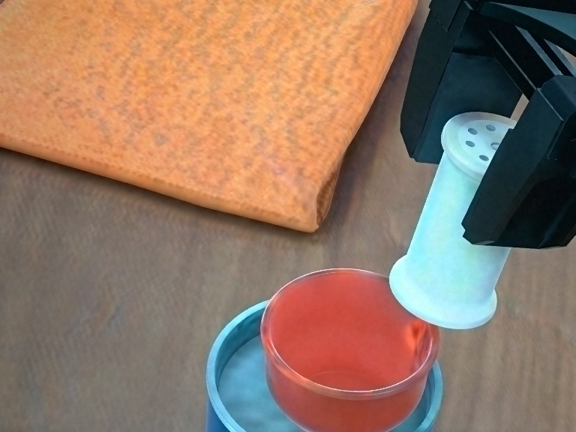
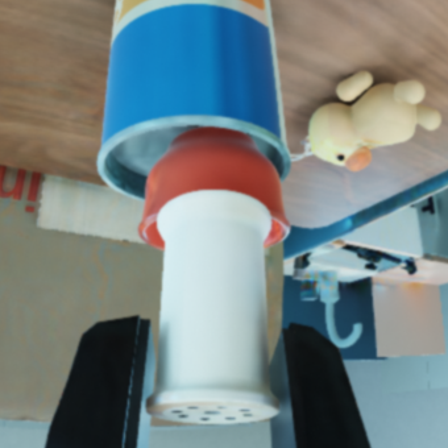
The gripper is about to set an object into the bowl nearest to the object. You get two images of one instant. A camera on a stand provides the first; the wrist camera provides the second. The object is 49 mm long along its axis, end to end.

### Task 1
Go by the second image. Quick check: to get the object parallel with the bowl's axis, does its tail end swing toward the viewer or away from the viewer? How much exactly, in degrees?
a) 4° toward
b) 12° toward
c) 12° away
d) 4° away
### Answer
c

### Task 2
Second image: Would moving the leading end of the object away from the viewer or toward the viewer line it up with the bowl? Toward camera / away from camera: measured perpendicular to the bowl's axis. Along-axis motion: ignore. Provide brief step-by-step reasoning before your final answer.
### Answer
The second image: leading end at [214, 221], bowl at [214, 235]
The first image: leading end at [442, 292], bowl at [350, 329]
Let g be the gap along the axis, d the offset away from the second image's camera, and s the offset to the right in the second image
s ≈ 0.1 mm
In the second image it looks -3.6 mm out along the axis: 0.95 g + 0.31 d = -3.6
In the first image it looks 22.6 mm across the axis (right is positive): -0.86 d + 0.51 s = 22.6
Solving: g = 4.8 mm, d = -26.2 mm
Final answer: away
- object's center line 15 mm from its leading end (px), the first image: [459, 249]
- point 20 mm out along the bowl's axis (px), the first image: [358, 275]
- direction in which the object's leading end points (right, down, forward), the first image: [-0.25, 0.77, 0.58]
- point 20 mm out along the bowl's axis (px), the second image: [215, 299]
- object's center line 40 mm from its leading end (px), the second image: [213, 375]
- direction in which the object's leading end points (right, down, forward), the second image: [0.04, -0.82, 0.56]
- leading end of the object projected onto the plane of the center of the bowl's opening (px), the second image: [213, 204]
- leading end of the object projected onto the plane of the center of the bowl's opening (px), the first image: [440, 305]
